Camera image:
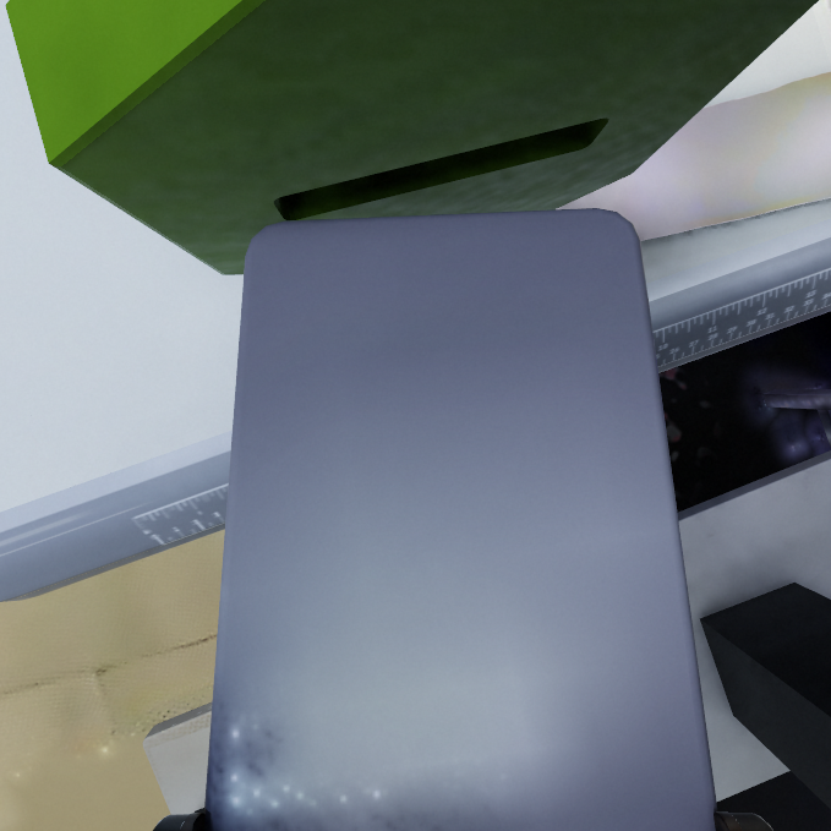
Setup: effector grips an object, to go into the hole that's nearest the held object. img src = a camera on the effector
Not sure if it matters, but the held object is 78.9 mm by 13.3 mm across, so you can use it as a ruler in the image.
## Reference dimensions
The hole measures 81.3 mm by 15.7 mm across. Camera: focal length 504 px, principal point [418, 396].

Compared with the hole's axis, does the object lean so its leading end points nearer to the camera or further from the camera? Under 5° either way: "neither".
further
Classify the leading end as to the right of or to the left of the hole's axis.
left
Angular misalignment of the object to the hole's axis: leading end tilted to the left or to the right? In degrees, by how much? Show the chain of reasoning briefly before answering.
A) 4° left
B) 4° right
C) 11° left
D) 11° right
Leading end at [438, 227]
50 mm back along its center line: [445, 464]
If it were straight, that would be at [496, 455]
The difference has a component of 47.3 px to the left
At about 4.97 px/mm, that's 47.3 / 4.97 = 9.5 mm
Its rear end leans asin(9.5 / 50) = 11° that way, so its leading end points to the right
=> D
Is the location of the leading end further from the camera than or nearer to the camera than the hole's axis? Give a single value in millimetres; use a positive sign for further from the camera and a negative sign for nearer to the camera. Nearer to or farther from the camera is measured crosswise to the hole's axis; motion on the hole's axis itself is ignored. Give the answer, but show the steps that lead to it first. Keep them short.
Leading end at [438, 227], hole at [441, 171]
Gap along the axis ≈ 17.9 mm
Pushed straight in, it lands at [417, 145]
Its miss has a component of 32.7 px nearer to the camera
Scale that way ≈ 1.85 px/mm
Offset = 32.7 / 1.85 = 17.7 mm
=> -17.7
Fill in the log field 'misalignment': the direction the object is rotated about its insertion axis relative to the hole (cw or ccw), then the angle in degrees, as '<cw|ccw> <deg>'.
ccw 3
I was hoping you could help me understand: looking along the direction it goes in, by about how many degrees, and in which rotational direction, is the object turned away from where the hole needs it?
3° counterclockwise
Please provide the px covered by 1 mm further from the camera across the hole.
1.6
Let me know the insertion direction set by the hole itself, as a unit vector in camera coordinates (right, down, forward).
[-0.25, -0.97, -0.02]
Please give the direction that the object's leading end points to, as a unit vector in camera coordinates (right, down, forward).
[-0.02, -0.97, 0.24]
